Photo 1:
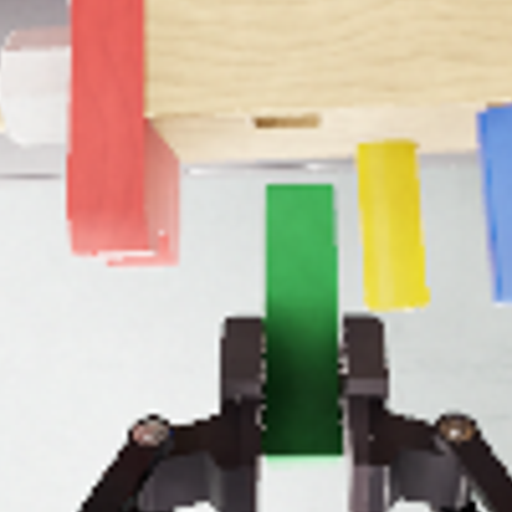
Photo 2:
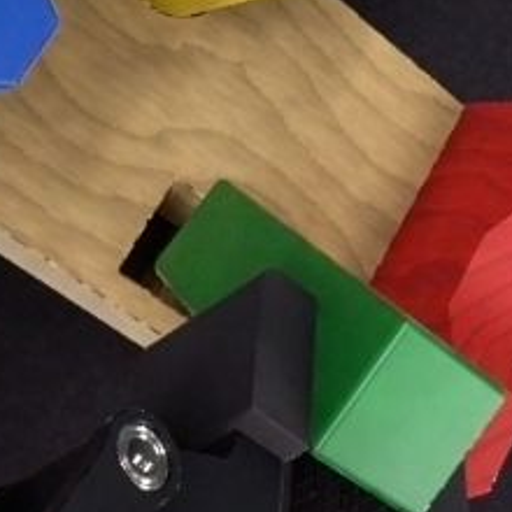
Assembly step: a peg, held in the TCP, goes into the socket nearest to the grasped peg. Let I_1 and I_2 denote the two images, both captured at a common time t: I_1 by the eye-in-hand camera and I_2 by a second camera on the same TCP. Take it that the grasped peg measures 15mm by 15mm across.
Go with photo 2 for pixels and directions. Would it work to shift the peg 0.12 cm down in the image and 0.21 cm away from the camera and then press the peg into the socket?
Not yet. Swing the peg's back end 14° up in the image and 4° away from the camera, pivoting on its leading end. Then make that move, and push it straight in.

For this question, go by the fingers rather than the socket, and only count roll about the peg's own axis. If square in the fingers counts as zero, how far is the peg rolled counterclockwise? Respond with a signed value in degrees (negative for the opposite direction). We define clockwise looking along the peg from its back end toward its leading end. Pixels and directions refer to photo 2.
2
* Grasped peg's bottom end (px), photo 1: [299, 194]
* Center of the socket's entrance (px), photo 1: [286, 122]
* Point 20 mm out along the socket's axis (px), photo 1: [289, 214]
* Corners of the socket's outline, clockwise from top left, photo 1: [248, 116], [321, 113], [320, 128], [252, 131]
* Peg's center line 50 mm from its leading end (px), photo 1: [303, 441]
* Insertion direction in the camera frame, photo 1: [-0.04, -0.96, 0.28]
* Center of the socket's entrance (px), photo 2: [189, 252]
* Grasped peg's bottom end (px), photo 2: [226, 249]
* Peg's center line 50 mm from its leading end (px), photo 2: [395, 406]
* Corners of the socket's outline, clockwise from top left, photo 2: [176, 177], [255, 235], [201, 327], [118, 270]
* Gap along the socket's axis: 1.59 cm
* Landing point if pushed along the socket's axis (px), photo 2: [177, 241]
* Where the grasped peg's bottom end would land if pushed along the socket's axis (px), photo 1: [296, 122]

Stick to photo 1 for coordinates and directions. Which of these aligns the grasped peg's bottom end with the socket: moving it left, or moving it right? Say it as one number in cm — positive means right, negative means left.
-0.24

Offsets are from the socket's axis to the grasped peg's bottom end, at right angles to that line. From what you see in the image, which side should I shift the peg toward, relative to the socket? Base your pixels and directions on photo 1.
The left
